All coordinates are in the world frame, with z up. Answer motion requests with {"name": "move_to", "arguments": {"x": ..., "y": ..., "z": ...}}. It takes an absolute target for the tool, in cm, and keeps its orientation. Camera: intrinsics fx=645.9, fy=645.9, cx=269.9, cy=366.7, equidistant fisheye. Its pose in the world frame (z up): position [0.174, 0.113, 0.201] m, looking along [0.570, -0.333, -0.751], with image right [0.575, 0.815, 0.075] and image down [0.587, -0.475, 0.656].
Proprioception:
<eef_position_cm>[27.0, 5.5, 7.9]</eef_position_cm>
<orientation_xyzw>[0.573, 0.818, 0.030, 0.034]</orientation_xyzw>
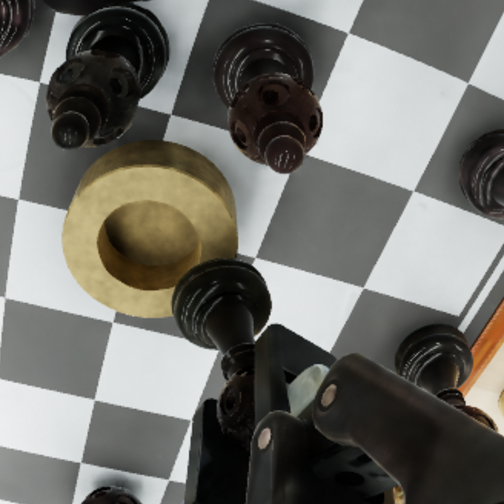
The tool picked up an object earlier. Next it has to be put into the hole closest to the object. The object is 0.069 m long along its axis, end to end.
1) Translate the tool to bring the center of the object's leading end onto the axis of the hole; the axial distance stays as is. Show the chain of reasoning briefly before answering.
Now at [27.0, 5.5, 7.9]
Move by [-2.1, -0.9, 0.0]
x: 27.0 - 2.1 = 24.9
y: 5.5 - 0.9 = 4.6
z: 7.9 + 0.0 = 7.9
=> {"name": "move_to", "arguments": {"x": 24.9, "y": 4.6, "z": 7.9}}

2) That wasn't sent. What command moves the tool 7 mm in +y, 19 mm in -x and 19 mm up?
{"name": "move_to", "arguments": {"x": 25.1, "y": 6.2, "z": 9.8}}
